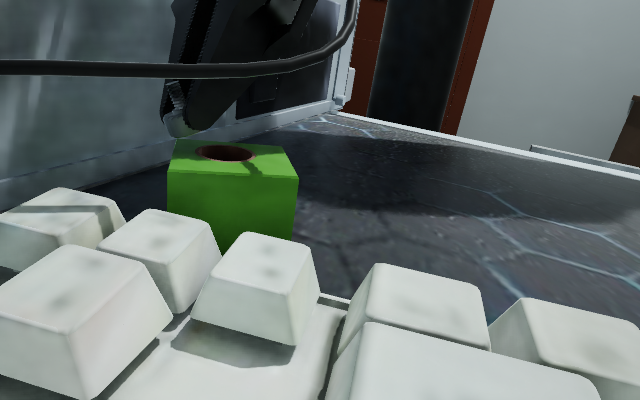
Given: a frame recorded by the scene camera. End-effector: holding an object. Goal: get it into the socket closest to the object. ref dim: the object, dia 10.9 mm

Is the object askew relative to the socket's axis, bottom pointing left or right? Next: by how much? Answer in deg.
21.8° right
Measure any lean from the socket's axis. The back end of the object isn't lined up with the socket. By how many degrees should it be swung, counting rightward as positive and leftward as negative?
+21.8°
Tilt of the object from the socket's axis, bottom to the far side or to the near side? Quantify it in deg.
1.9° to the far side
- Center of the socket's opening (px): [225, 152]
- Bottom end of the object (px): [190, 130]
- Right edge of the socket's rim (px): [252, 154]
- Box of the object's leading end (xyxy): [170, 122, 210, 138]
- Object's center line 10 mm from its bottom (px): [176, 93]
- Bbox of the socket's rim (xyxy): [198, 145, 252, 161]
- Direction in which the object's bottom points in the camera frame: [0.22, 0.85, 0.47]
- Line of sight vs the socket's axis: 73.1°
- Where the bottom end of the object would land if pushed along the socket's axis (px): [190, 149]
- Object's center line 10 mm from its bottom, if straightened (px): [191, 92]
